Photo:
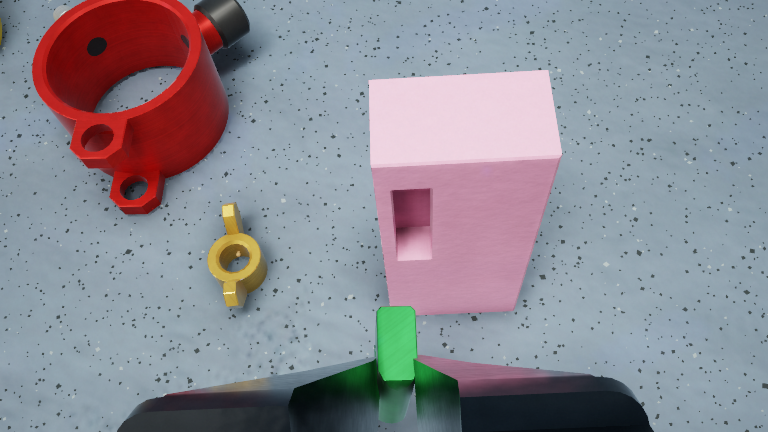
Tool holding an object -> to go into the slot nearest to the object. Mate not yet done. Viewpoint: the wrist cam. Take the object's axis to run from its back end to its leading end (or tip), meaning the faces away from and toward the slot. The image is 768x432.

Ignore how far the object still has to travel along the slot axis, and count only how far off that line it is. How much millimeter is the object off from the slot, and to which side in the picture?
7 mm to the left
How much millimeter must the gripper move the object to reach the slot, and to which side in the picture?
7 mm to the right
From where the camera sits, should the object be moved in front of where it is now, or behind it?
behind
